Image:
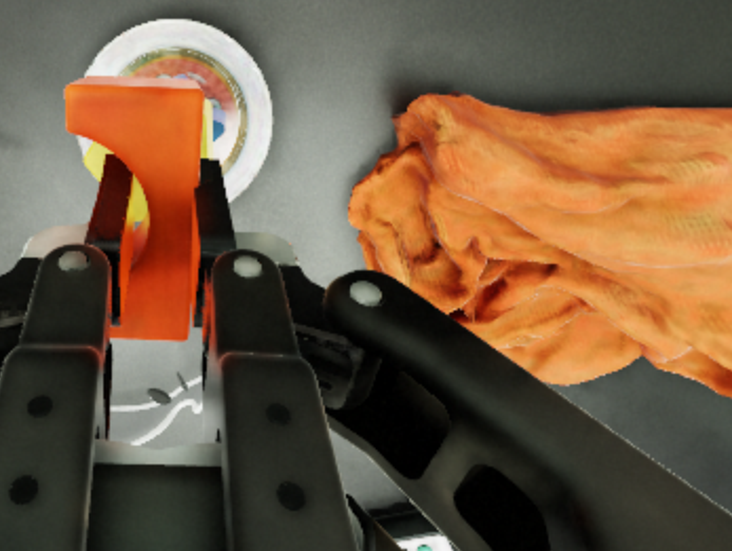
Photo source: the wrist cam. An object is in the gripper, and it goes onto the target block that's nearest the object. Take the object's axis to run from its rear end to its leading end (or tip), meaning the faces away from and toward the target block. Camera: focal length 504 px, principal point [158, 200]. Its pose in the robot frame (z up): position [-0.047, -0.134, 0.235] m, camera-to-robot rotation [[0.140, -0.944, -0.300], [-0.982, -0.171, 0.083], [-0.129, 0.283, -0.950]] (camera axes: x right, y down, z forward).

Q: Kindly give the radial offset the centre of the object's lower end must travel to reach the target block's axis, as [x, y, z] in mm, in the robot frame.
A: [5.5, -0.2, 0.0]
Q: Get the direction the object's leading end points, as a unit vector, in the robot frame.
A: [0.00, 0.12, -0.99]
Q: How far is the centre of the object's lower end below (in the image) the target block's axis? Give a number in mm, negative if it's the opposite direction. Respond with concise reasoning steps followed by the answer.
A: Leading end at [138, 187], target block at [148, 158]
Gap along the axis ≈ 14.1 mm
Pushed straight on, it lands at [145, 175]
Its miss has a component of 17.5 px down in the image
Scale that way ≈ 3.21 px/mm
Offset = 17.5 / 3.21 = 5.5 mm
=> +5.5
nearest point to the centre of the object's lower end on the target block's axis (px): [141, 168]
